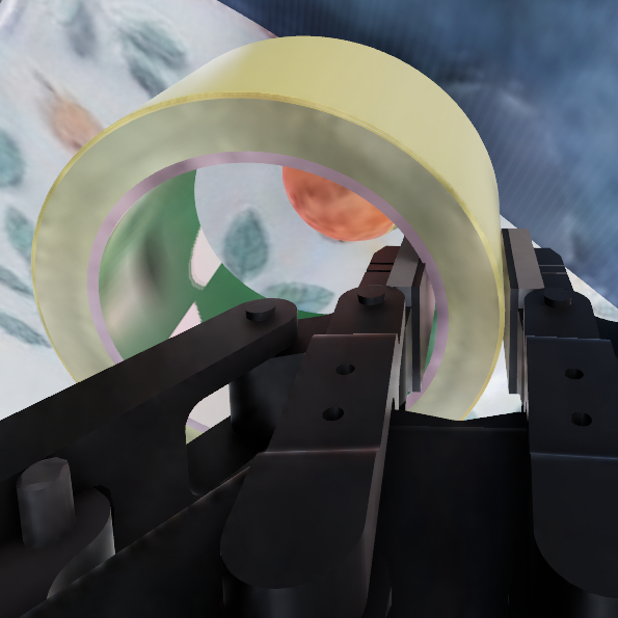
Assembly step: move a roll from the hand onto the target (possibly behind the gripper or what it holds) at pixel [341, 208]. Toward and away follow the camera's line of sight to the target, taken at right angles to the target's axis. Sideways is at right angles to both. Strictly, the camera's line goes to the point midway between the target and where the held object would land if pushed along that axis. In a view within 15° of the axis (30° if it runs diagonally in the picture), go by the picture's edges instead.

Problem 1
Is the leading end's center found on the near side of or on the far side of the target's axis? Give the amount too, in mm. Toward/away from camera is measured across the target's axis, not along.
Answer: Near side, 1.9 mm

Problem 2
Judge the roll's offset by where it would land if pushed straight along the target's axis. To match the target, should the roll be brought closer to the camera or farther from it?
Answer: Farther

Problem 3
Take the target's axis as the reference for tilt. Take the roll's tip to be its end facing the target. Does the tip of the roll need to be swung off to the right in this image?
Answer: No.

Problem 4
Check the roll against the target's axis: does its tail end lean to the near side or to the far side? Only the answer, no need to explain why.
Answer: Near side

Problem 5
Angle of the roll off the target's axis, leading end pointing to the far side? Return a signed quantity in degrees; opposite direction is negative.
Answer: 5

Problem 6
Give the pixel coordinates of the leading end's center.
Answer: [321, 209]

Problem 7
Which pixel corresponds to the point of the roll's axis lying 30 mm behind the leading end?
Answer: [291, 269]

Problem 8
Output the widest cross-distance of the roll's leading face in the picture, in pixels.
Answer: 361 px

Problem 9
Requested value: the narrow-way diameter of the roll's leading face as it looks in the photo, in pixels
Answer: 309 px

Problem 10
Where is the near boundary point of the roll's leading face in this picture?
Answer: [383, 51]

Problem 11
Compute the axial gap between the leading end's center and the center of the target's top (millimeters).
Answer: 6.5 mm

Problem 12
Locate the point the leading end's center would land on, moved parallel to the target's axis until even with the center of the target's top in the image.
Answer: [326, 197]

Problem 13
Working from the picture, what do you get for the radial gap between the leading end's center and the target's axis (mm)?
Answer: 5.7 mm
